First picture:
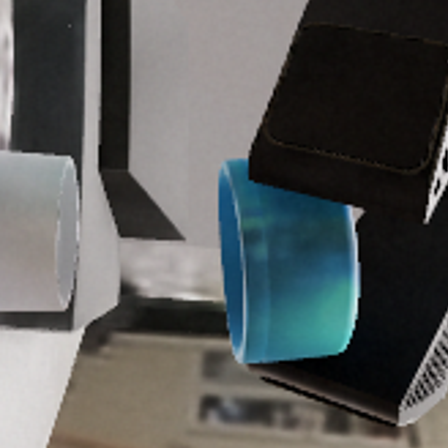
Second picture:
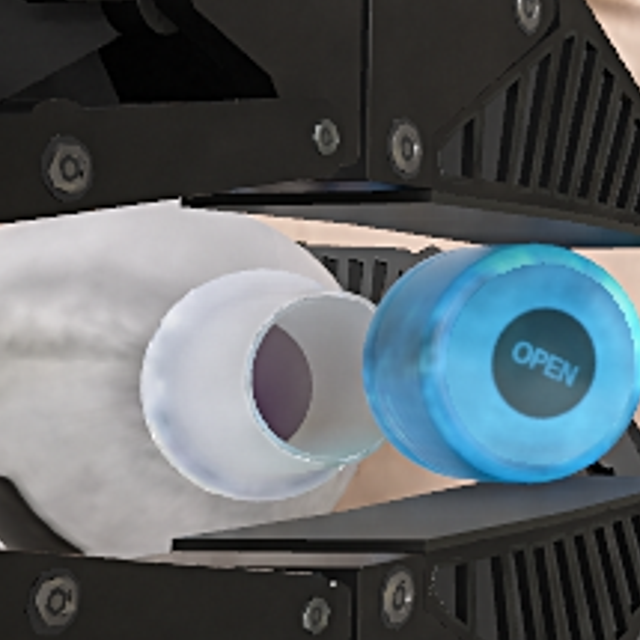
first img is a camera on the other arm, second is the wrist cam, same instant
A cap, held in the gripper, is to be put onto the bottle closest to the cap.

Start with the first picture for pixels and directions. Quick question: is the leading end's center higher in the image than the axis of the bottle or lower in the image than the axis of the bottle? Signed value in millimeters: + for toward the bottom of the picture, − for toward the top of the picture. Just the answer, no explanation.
3.0
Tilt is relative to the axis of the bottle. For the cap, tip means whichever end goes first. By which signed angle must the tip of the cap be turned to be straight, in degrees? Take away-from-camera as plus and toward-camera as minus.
+5°
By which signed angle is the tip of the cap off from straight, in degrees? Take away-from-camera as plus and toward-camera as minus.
-5°
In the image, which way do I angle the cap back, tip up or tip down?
Tip up
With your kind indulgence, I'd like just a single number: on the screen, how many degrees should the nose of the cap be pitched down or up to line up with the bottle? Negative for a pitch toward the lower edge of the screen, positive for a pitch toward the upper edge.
+8°
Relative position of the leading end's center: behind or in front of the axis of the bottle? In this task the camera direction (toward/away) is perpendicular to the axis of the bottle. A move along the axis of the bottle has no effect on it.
in front
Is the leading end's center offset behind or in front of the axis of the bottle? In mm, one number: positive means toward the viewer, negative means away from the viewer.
4.1
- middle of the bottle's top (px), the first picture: x=68, y=233
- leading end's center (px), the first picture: x=231, y=262
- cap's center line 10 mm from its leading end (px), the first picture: x=293, y=257
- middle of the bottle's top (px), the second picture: x=329, y=377
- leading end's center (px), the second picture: x=480, y=362
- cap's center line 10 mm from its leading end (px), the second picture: x=517, y=362
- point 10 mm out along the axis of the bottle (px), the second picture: x=371, y=373
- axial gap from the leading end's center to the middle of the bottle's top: 26.6 mm
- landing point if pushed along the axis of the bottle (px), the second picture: x=364, y=374
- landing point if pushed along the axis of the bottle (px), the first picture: x=63, y=252
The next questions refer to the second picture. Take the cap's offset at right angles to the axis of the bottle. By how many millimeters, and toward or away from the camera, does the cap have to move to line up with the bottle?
5.1 mm toward the camera.
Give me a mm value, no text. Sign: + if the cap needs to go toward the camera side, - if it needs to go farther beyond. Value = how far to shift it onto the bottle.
5.1
